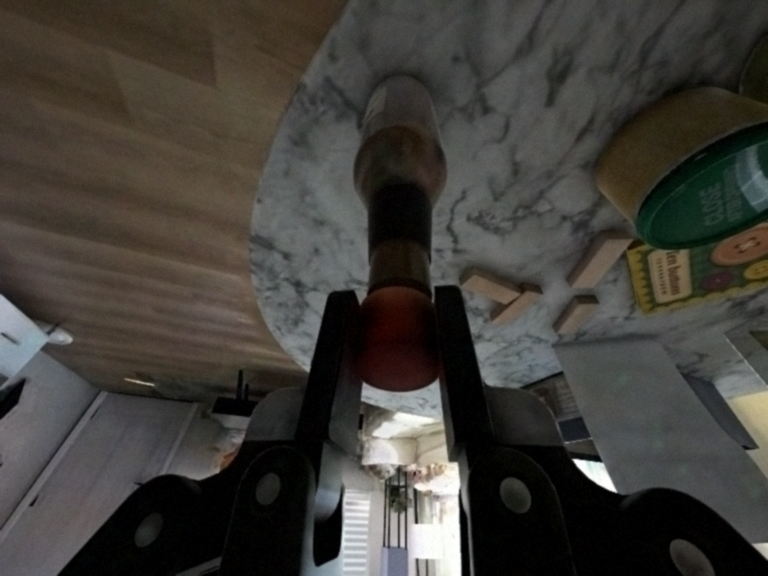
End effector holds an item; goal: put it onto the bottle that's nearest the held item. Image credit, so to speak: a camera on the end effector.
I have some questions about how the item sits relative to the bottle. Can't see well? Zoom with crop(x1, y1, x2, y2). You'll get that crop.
crop(310, 260, 460, 410)
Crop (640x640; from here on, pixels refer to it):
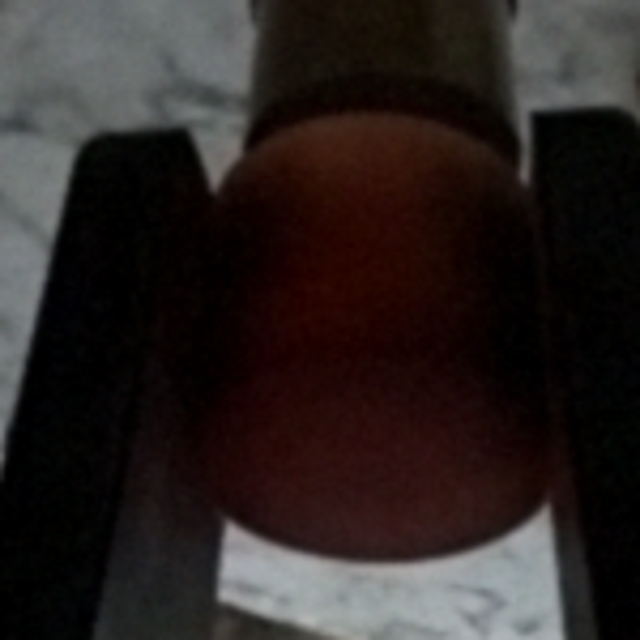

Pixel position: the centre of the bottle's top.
(381,168)

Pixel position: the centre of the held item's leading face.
(372,238)

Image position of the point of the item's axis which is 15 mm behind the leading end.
(364,407)

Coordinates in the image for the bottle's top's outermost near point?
(382,71)

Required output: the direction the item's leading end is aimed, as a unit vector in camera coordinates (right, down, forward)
[0.07, -0.65, 0.76]

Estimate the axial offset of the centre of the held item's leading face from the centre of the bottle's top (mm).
4.3 mm

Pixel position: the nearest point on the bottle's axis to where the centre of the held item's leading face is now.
(381,215)

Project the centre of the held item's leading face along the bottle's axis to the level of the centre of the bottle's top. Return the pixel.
(372,192)

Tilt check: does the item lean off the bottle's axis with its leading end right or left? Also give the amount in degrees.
right, 1.5°

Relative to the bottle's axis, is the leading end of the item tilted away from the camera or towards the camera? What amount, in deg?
away, 9.0°

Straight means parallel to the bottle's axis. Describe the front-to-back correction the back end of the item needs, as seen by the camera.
Leaning away from the camera

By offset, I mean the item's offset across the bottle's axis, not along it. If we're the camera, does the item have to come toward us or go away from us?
toward us

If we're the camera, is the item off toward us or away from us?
away from us
